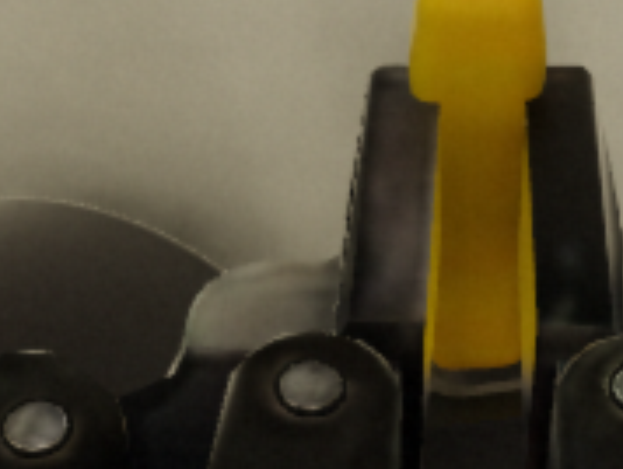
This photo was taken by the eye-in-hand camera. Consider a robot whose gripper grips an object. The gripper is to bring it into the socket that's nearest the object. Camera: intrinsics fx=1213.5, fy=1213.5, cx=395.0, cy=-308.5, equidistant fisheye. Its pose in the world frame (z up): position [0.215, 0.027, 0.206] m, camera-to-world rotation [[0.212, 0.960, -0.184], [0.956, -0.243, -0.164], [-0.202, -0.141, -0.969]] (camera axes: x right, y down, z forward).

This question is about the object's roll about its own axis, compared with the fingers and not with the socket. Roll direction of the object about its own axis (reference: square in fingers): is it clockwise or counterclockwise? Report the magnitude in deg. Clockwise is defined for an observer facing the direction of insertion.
1.8 degrees counterclockwise
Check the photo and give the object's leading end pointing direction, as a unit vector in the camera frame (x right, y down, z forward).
[0.03, 0.95, 0.32]
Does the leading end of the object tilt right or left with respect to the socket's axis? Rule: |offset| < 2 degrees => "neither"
Left
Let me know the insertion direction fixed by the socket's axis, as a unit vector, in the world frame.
[0.91, 0.00, -0.42]
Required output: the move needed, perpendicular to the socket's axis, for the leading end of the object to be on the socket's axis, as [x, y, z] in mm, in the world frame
[-0.8, 2.4, -1.8]
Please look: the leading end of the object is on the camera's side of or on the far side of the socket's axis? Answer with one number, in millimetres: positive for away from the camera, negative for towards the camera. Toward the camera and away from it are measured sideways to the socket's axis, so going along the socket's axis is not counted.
-1
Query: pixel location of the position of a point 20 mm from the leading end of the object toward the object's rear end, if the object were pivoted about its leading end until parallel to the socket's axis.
x=428, y=222
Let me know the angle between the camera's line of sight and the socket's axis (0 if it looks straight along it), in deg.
45.4
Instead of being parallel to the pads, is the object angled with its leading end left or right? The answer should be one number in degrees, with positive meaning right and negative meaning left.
0.4
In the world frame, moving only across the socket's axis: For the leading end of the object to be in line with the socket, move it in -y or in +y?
+y
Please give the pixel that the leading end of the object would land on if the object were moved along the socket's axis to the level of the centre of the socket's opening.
x=477, y=352
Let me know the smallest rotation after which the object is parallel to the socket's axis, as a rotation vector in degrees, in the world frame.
[6, -3, 13]
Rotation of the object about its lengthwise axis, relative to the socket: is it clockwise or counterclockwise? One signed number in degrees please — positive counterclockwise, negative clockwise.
3.8
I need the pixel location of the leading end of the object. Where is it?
x=474, y=343
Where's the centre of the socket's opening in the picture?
x=498, y=337
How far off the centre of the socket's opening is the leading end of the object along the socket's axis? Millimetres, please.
2 mm
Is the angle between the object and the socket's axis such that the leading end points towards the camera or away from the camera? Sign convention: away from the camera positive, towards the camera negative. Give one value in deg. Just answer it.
6.8
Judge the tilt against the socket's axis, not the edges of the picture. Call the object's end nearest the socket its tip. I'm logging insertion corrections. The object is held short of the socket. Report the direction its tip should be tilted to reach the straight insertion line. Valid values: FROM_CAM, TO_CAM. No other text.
TO_CAM
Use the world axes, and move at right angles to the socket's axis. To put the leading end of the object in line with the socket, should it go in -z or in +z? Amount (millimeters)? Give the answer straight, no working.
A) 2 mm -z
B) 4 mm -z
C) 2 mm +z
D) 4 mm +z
A
